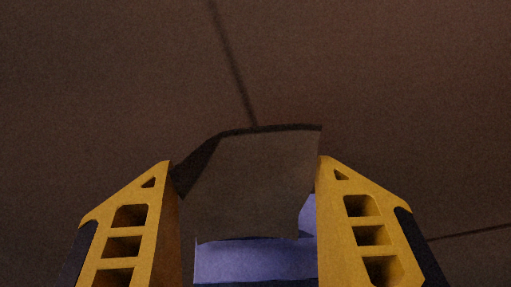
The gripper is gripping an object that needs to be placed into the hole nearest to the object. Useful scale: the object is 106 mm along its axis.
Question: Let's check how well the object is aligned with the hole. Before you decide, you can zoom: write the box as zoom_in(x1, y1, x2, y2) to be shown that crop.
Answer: zoom_in(100, 17, 370, 287)
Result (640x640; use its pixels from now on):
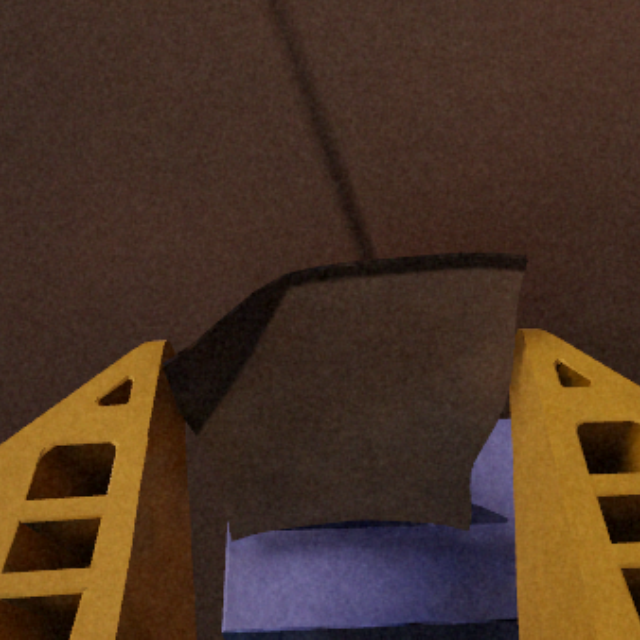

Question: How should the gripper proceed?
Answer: Move the object 10 mm to the right and 7 mm away from the viewer. Then guide it straight in.

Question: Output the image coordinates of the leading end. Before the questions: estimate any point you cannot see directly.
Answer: [350, 527]

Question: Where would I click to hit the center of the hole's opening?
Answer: [392, 513]

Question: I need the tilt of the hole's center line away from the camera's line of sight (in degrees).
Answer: 21.1°

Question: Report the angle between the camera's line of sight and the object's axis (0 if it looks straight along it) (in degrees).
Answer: 19.6°

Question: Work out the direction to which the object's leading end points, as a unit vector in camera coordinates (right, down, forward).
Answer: [-0.03, 0.57, 0.82]

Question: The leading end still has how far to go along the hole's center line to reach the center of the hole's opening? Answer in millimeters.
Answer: 5 mm

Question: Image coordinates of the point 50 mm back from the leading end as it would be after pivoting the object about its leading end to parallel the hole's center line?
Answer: [356, 436]

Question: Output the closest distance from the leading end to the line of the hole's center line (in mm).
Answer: 12 mm

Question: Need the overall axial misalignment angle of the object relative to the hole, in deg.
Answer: 0.7°
